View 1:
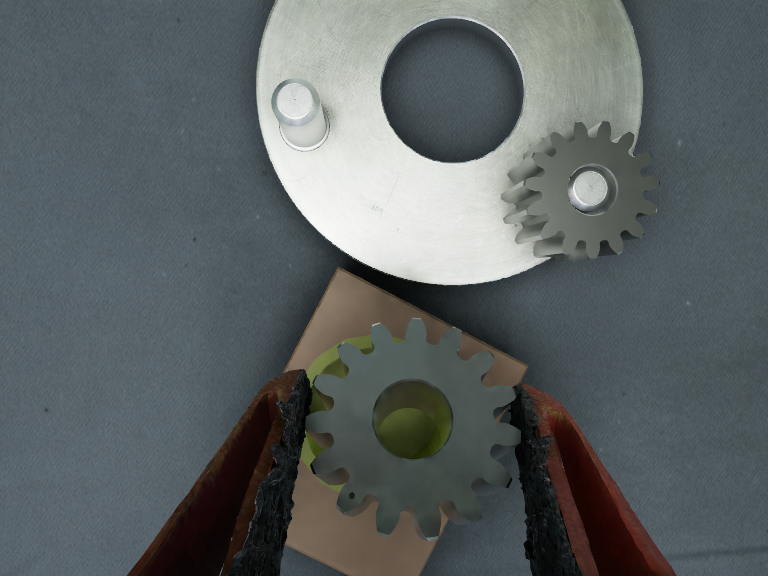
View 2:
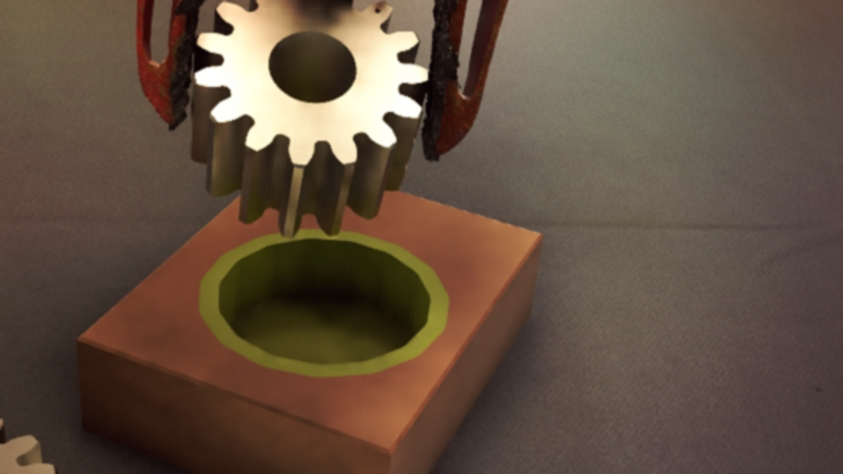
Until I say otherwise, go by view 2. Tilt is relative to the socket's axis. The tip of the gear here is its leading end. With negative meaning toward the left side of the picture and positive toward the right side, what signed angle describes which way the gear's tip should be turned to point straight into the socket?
+4.1°
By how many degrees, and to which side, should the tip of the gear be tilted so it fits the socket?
4.1° to the right
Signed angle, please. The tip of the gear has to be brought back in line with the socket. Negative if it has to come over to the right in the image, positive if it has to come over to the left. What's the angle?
-4.1°
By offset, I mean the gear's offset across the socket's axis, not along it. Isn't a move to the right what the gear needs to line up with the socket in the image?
Yes
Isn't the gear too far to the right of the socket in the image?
No
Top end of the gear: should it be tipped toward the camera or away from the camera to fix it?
away
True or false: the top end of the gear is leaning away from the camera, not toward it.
False
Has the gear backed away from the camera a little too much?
No
